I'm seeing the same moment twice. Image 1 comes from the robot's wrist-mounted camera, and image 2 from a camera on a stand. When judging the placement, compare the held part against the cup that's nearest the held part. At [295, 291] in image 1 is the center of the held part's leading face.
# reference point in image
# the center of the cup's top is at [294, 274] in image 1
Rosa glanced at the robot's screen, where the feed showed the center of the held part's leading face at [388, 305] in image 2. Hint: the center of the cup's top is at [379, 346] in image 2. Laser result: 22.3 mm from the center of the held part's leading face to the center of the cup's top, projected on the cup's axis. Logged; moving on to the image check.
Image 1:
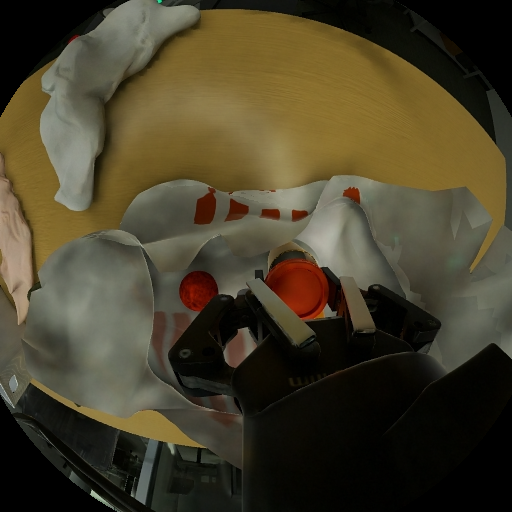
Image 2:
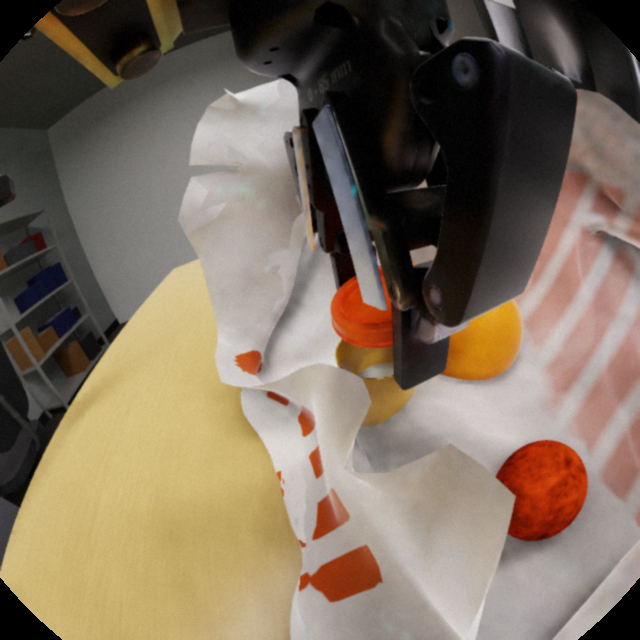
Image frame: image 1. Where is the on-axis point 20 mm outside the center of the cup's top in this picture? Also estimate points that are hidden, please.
[300, 283]

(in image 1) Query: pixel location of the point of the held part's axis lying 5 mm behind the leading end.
[297, 293]

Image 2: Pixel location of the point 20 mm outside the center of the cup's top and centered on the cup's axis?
[373, 310]

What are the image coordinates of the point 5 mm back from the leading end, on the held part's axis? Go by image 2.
[385, 296]

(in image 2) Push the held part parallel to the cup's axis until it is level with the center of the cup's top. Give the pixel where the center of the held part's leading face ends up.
[393, 346]

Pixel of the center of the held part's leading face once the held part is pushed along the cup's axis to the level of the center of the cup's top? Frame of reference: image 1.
[289, 280]

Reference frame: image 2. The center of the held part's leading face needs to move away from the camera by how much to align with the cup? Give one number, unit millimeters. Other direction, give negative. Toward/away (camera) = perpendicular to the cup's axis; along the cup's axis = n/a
1.6

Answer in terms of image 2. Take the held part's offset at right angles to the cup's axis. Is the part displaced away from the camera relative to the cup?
No

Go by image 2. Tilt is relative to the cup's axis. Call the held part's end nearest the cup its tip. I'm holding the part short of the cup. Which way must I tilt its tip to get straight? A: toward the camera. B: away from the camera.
A

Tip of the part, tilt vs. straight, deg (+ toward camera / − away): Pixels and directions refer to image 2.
-5°

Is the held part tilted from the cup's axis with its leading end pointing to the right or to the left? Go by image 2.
Right
